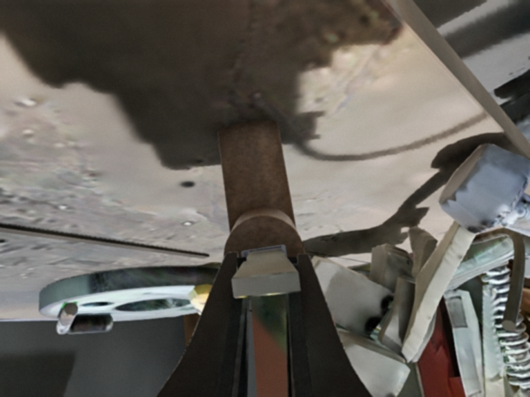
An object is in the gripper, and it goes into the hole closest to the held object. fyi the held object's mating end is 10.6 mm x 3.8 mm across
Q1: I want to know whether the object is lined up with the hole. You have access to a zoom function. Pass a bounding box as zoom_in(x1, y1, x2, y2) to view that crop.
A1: zoom_in(200, 210, 300, 310)
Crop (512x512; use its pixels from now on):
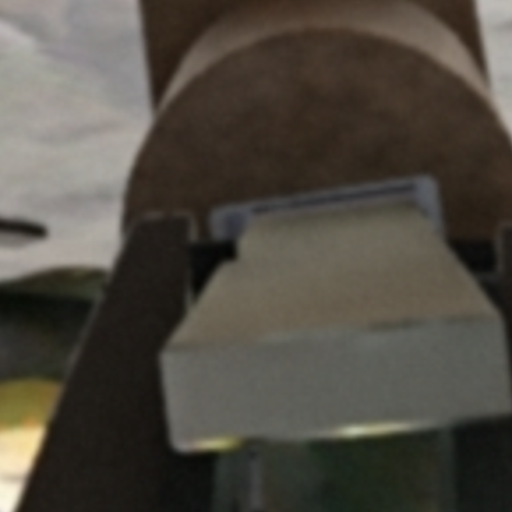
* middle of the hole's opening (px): (328,237)
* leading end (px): (336,242)
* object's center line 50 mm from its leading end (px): (333,375)
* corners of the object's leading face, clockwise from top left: (247,219), (416,197), (424,265), (256,287)
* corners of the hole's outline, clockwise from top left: (223,213), (421,183), (433,261), (235,291)
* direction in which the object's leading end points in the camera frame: [0.00, 0.03, 1.00]
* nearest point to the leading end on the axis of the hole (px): (328,247)
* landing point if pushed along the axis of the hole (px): (336,232)
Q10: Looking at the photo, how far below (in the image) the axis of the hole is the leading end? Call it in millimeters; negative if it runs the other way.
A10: 0
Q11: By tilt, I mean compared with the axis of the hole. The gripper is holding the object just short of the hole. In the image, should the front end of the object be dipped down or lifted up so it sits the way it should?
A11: up
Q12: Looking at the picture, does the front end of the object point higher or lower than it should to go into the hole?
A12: lower
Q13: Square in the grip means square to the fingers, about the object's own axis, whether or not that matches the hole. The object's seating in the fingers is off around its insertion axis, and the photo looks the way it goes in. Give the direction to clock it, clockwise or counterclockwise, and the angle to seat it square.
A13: clockwise, 7°
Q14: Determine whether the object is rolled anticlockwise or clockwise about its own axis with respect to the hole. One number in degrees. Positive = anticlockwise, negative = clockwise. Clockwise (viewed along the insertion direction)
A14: -1
